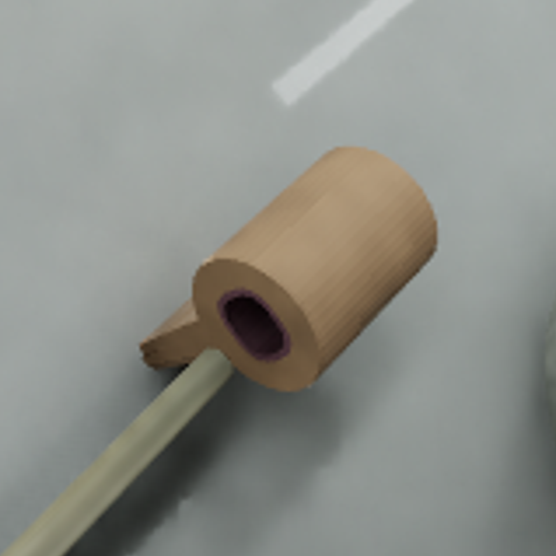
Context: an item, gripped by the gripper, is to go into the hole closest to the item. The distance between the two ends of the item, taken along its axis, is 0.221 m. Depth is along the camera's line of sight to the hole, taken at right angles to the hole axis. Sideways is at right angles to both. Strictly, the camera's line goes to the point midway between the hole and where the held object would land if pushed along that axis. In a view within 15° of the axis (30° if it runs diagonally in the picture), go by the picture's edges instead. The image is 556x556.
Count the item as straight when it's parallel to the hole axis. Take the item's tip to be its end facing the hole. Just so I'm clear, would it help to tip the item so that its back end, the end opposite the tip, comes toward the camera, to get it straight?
Yes

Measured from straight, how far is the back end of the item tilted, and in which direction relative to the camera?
4°, away from the camera

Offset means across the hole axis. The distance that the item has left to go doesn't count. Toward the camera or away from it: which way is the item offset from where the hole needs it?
Away

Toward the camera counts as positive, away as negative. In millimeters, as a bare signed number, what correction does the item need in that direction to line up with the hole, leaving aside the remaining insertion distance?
7.1

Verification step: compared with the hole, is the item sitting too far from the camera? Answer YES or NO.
YES
